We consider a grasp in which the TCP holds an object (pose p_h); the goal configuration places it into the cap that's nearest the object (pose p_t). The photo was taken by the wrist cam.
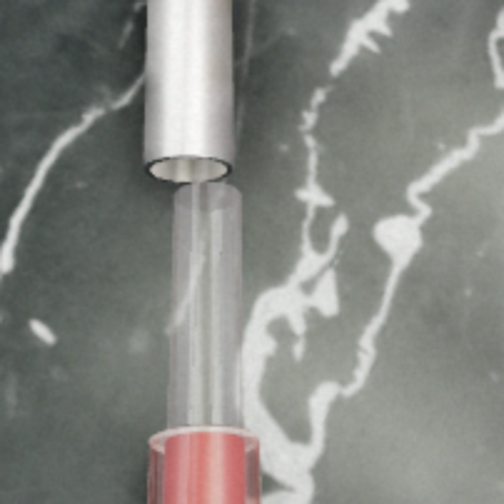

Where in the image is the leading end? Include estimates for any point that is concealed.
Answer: [207, 196]
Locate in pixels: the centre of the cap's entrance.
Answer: [188, 170]
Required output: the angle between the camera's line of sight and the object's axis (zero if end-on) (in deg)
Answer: 64°
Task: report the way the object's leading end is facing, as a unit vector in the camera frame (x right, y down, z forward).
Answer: [-0.03, -0.84, 0.54]
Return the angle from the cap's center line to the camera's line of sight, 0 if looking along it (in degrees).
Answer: 72°
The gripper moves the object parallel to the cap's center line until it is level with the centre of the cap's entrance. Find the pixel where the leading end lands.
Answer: [207, 175]
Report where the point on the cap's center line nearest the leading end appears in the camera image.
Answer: [188, 192]
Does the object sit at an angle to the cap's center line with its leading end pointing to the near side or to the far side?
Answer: far side
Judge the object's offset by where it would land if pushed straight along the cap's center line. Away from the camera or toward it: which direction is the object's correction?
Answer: Toward the camera.
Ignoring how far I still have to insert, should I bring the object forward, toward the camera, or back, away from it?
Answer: I should bring it forward.
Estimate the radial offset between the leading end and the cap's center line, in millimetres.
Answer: 4 mm
